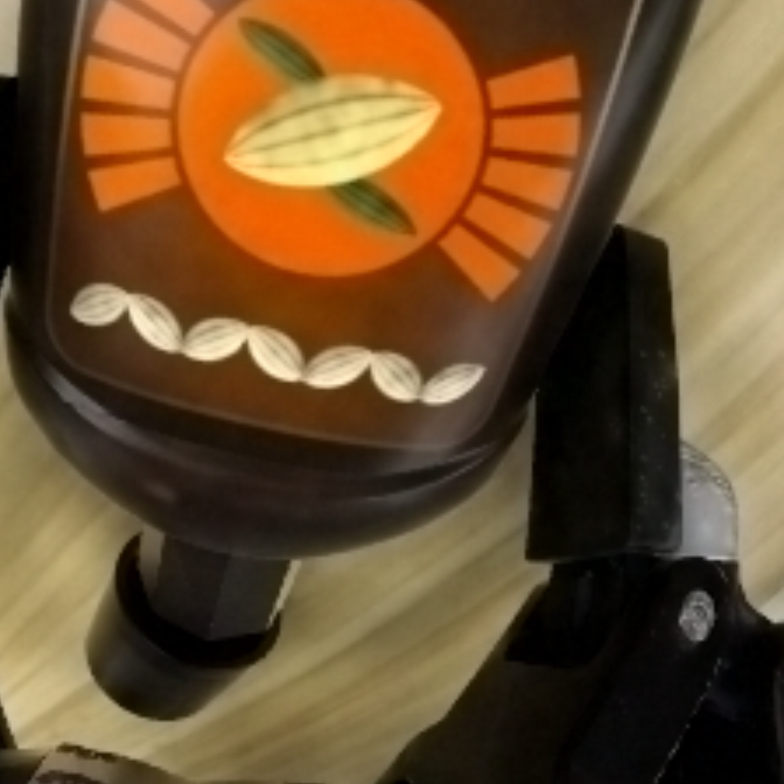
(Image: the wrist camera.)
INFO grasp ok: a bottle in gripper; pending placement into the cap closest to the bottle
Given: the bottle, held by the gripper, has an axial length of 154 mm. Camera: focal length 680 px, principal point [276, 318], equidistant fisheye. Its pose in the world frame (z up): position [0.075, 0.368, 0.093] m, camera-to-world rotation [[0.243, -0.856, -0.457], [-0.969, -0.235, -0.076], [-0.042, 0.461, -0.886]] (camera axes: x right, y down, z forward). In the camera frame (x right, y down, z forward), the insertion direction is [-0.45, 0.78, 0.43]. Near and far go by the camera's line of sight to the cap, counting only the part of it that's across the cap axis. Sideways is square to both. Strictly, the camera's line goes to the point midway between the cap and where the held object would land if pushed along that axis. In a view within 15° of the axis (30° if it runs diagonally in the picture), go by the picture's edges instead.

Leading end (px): [214, 579]
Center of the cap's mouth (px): [202, 592]
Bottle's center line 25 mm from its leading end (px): [240, 472]
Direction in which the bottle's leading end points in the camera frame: [-0.21, 0.86, 0.46]
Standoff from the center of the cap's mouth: 4 mm
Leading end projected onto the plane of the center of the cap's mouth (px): [204, 592]
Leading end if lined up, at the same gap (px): [212, 578]
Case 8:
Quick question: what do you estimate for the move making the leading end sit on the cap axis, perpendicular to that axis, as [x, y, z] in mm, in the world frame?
[0.1, 0.4, 0.0]
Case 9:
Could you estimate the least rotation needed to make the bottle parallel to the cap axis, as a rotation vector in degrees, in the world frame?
[0, 0, -15]
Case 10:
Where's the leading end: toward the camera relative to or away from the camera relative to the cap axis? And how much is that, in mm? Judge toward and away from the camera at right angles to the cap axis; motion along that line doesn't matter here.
0 mm
